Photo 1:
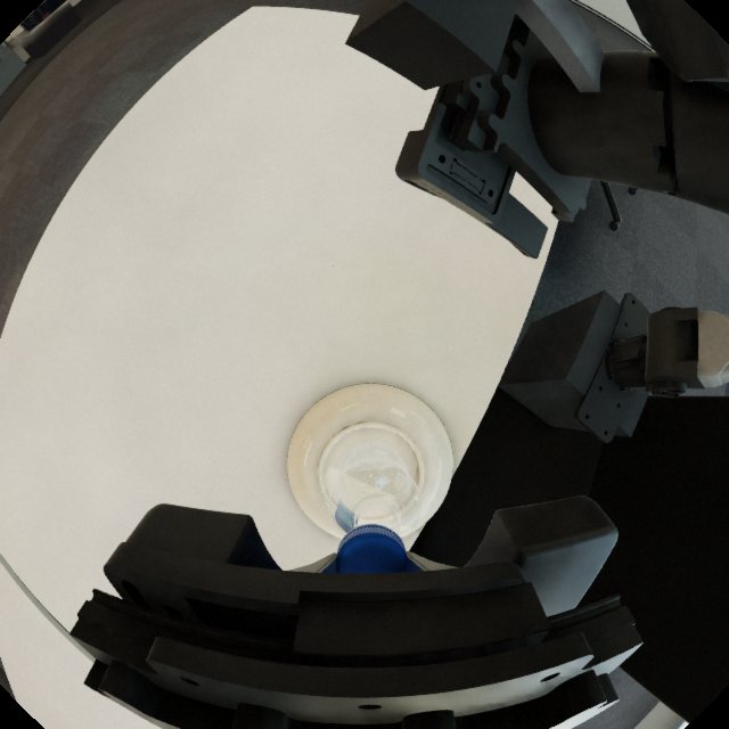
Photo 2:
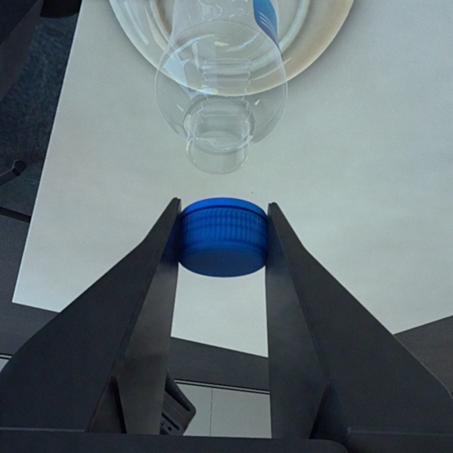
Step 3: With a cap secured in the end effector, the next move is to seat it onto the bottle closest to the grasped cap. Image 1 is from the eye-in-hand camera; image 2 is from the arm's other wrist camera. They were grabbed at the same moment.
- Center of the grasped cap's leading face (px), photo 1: [371, 554]
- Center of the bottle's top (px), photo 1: [377, 528]
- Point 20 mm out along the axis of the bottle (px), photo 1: [378, 543]
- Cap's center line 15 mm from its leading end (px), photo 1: [371, 566]
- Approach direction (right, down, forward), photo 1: [0.00, 0.09, 1.00]
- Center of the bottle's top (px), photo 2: [217, 152]
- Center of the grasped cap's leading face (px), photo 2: [223, 220]
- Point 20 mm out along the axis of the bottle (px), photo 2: [215, 188]
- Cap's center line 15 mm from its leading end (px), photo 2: [223, 259]
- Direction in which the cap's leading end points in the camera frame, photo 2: [0.01, -0.88, 0.47]
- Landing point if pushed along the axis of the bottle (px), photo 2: [226, 155]
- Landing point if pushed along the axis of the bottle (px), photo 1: [370, 527]
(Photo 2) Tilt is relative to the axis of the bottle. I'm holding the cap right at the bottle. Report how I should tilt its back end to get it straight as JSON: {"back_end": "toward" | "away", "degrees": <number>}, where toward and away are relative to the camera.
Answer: {"back_end": "toward", "degrees": 8}
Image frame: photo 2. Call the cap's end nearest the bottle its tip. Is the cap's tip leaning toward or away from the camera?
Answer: It's leaning toward the camera.
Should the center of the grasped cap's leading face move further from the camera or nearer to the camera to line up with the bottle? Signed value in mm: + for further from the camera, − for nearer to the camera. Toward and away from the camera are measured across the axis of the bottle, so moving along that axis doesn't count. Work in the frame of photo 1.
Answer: 1
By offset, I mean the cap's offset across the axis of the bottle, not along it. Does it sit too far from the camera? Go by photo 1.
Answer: No.
